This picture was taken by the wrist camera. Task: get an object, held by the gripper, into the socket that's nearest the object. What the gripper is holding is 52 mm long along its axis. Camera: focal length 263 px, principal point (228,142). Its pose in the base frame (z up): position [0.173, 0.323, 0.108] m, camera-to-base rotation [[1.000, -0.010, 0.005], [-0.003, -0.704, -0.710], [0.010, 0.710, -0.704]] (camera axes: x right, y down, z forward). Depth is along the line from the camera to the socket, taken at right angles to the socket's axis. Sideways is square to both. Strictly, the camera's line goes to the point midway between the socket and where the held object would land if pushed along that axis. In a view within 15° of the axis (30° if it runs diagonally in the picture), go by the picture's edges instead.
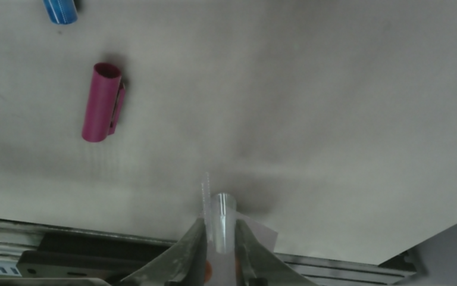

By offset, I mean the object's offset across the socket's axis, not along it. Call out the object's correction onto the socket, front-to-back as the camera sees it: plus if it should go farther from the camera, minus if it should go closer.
-7.4 mm
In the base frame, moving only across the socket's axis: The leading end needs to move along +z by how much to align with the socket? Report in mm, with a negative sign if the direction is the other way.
4.5
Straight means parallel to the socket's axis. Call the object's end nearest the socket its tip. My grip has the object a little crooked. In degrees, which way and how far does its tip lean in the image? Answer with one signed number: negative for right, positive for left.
-15°
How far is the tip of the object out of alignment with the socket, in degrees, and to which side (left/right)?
15 degrees, right
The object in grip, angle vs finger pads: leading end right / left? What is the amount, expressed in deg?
left, 1°
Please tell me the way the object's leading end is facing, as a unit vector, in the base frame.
[0.00, -1.00, 0.05]
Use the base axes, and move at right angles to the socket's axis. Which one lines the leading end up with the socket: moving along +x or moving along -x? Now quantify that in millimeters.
-x, 7.3 mm
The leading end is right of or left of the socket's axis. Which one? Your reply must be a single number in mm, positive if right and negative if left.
4.8
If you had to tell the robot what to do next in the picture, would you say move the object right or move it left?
I'd say move it left.
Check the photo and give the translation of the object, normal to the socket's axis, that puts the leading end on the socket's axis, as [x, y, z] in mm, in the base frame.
[-7.3, 2.0, 4.5]
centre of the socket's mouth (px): (197,269)
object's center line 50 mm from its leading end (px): (218,182)
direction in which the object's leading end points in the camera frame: [0.00, 0.74, 0.68]
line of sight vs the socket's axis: 21°
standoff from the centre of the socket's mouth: 29.1 mm
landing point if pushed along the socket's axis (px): (209,262)
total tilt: 15°
